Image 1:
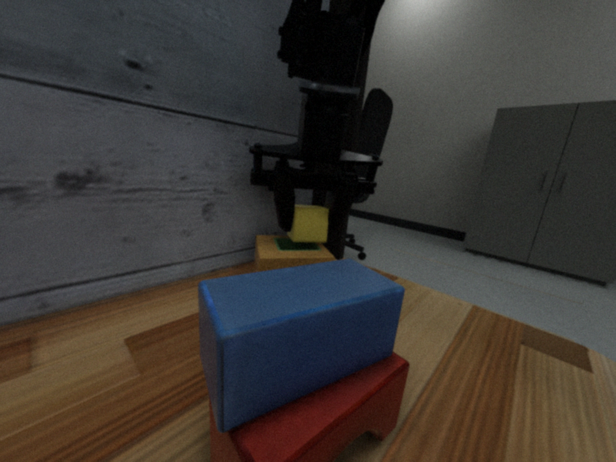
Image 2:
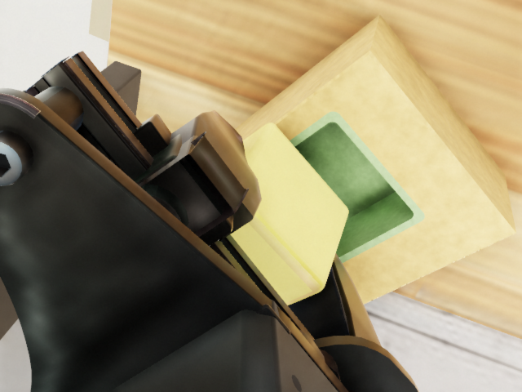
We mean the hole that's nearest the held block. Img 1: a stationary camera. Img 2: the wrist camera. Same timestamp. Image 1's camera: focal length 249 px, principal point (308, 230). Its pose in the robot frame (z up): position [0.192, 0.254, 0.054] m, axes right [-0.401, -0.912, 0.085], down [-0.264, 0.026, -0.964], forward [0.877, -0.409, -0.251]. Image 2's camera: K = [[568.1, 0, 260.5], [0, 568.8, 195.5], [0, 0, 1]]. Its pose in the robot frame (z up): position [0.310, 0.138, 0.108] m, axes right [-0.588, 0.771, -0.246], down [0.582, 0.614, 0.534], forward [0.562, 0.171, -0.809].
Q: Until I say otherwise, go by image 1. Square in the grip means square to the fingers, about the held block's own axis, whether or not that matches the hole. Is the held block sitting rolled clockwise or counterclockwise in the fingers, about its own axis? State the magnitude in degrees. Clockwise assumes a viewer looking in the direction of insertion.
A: counterclockwise, 6°
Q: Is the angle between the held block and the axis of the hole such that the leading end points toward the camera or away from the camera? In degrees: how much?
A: toward, 5°
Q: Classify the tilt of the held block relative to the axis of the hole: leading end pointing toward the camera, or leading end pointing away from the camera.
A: toward
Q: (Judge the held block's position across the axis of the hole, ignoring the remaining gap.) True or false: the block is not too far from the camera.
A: False
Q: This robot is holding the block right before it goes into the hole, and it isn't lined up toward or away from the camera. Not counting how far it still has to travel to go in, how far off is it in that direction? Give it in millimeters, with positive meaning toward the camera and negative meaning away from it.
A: -11.2 mm
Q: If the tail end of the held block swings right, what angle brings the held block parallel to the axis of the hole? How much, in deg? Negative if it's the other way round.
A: 0
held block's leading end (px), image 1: (306, 239)
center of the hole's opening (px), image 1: (296, 243)
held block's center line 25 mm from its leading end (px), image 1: (308, 211)
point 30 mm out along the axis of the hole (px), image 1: (299, 209)
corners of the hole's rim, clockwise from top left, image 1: (275, 238), (309, 238), (319, 249), (280, 250)
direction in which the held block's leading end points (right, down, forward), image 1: [-0.08, 0.98, 0.17]
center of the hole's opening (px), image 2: (326, 199)
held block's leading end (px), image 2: (271, 190)
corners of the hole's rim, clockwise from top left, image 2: (240, 184), (333, 119), (416, 215), (319, 267)
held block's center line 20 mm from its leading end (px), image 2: (245, 239)
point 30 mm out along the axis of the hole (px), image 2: (304, 277)
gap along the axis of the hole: 1.5 mm
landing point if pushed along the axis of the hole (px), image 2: (273, 187)
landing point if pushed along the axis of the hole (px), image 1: (305, 240)
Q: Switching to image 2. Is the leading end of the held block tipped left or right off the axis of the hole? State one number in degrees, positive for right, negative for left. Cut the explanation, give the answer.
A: 3
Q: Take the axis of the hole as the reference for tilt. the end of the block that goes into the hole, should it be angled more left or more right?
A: left
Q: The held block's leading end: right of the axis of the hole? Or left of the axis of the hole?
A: left
